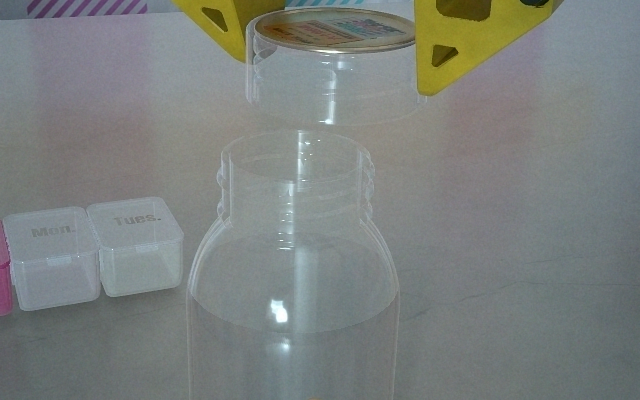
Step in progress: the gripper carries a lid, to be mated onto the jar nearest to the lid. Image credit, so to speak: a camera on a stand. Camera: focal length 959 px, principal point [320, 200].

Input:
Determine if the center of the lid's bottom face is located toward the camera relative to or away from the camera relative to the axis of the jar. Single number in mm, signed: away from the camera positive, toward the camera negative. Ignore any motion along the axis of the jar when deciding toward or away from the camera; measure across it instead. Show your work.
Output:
Leading end at [336, 95], jar at [296, 153]
Gap along the axis ≈ 14.2 mm
Pushed straight on, it lands at [333, 157]
Its miss has a component of 2.3 px toward the camera
Scale that way ≈ 1.63 px/mm
Offset = 2.3 / 1.63 = 1.4 mm
Answer: -1.4

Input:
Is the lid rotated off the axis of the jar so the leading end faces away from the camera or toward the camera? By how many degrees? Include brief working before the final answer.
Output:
Leading end at [336, 95]
10 mm back along its center line: [337, 50]
If it were straight, that would be at [337, 50]
The difference has a component of 0.1 px toward the camera
At about 1.24 px/mm, that's 0.1 / 1.24 = 0.1 mm
Its upper end leans asin(0.1 / 10) = 1° that way, so its leading end points away from the camera
Answer: away, 1°
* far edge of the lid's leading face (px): [335, 69]
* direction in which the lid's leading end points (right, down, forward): [-0.03, 0.91, 0.41]
